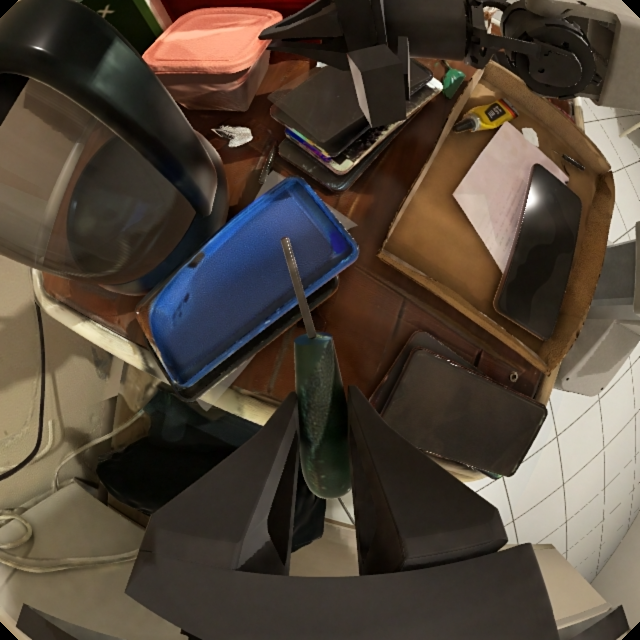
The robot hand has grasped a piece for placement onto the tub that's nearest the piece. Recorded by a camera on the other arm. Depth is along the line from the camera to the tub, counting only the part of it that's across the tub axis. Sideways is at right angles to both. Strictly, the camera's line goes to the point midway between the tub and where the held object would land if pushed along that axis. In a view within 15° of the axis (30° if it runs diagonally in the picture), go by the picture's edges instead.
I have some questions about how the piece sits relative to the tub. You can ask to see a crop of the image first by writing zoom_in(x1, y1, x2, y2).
zoom_in(100, 0, 320, 220)
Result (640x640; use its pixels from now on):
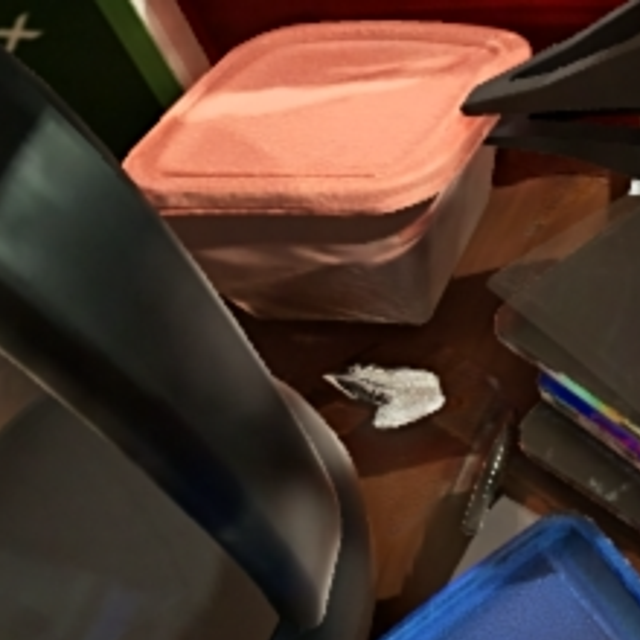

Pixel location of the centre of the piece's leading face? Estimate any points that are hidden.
(328, 113)

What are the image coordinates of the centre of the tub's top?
(320, 141)

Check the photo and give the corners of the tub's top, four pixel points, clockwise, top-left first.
(256, 68), (523, 55), (410, 248), (124, 257)

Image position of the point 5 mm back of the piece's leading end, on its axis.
(325, 101)

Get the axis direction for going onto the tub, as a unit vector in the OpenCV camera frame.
[0.02, -0.01, 1.00]

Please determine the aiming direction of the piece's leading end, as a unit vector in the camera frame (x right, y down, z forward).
[-0.08, 0.09, 0.99]

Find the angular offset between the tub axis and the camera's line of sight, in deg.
55 degrees

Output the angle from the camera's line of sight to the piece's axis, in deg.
60 degrees

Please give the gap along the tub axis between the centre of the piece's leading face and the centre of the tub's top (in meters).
0.010 m

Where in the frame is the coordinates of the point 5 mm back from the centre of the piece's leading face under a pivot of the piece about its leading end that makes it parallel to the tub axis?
(323, 102)

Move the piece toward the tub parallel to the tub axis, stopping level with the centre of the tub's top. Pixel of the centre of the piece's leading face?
(337, 134)

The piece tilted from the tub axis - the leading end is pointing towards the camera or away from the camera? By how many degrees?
Towards, 3 degrees

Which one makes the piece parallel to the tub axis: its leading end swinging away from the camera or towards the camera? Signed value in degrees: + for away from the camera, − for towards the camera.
3

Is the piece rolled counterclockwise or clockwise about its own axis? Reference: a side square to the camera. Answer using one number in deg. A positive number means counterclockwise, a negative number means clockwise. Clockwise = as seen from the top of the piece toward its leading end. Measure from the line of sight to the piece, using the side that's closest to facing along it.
-32

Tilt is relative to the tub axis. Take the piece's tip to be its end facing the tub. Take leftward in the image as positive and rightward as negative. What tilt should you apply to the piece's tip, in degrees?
-8°
